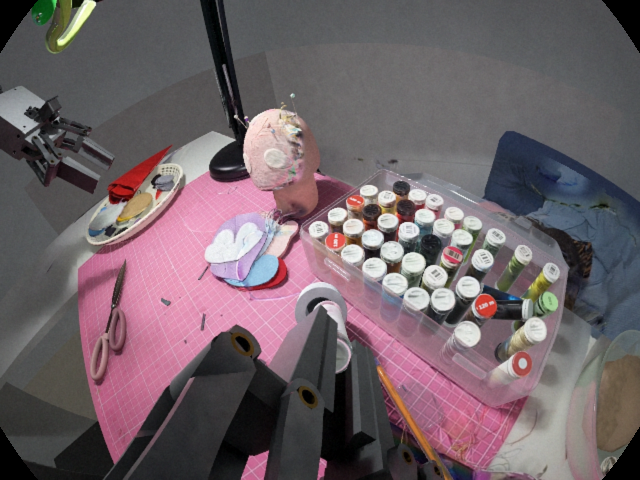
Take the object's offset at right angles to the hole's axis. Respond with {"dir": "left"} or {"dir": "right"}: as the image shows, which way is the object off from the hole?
{"dir": "right"}
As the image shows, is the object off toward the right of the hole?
Yes
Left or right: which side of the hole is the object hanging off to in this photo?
right
